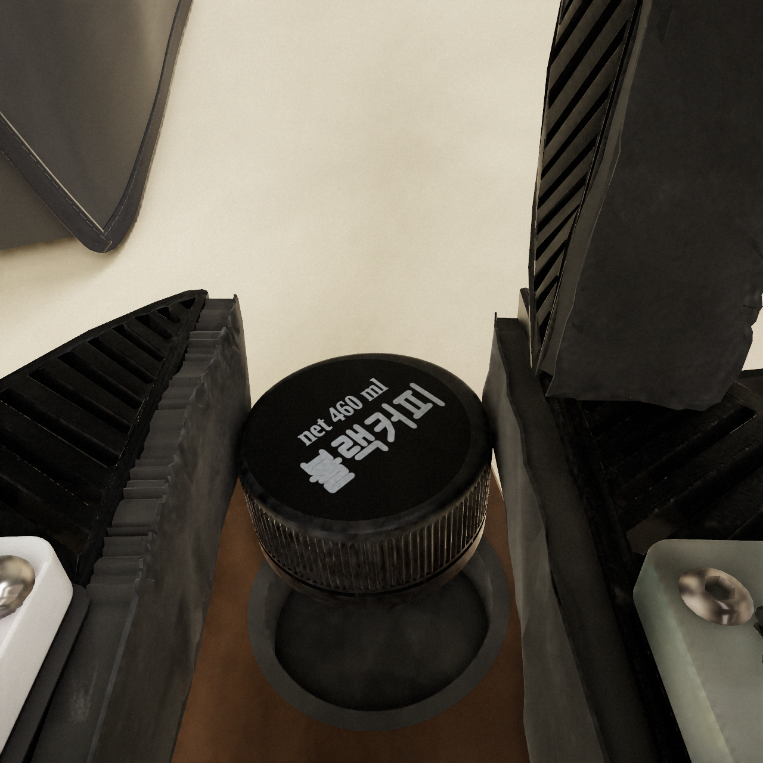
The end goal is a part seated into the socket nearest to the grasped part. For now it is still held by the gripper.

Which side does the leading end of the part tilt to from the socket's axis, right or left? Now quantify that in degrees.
0°
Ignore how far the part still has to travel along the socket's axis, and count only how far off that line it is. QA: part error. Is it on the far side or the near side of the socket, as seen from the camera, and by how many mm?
Far side, 7.7 mm
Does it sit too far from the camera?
Yes.
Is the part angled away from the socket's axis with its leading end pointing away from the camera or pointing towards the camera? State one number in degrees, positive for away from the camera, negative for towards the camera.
+1
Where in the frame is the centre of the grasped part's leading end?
(371, 506)
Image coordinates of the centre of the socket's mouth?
(379, 594)
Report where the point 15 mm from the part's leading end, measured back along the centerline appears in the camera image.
(366, 447)
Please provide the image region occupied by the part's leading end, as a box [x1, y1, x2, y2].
[256, 427, 485, 611]
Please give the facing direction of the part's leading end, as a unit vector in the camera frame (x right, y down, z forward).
[0.04, 0.76, 0.65]
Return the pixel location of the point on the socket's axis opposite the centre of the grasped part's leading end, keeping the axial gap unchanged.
(374, 543)
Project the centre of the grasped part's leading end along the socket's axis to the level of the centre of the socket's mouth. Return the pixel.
(375, 558)
